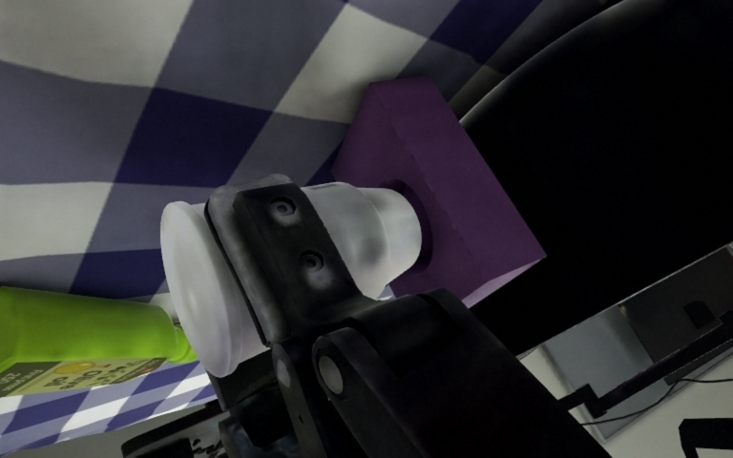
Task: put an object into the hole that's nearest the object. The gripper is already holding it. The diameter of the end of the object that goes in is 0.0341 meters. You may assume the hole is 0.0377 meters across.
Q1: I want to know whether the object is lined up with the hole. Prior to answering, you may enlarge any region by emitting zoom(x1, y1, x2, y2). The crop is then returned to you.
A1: zoom(110, 50, 500, 440)
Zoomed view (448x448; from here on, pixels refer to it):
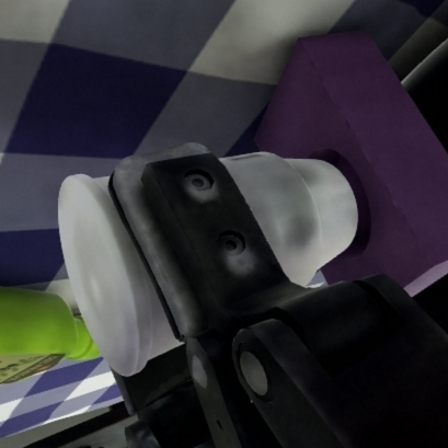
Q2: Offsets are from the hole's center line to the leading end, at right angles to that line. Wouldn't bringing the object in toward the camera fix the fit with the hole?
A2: No
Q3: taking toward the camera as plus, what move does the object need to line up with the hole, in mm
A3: -10 mm
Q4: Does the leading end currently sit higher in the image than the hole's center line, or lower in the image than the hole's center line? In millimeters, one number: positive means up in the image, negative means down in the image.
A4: 0
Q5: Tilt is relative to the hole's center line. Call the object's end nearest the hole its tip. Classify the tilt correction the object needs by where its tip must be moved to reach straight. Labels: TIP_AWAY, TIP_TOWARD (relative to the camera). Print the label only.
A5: TIP_TOWARD
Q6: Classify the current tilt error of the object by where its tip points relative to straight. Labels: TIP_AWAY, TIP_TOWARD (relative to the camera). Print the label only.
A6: TIP_AWAY
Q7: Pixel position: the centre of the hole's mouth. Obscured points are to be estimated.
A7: x=333, y=204
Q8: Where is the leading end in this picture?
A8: x=327, y=205
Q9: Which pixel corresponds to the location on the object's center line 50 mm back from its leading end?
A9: x=177, y=251
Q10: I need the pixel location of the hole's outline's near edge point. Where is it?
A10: x=366, y=194
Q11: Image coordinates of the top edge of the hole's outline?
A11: x=316, y=149
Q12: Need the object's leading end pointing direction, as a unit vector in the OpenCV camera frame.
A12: [0.77, -0.23, 0.60]
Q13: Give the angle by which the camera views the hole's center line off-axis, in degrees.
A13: 57 degrees
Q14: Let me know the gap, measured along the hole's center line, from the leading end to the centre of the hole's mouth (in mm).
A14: 9 mm
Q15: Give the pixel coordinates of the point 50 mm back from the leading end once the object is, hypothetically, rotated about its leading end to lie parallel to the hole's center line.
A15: x=168, y=255
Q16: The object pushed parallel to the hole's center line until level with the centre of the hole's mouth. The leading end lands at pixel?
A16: x=350, y=198
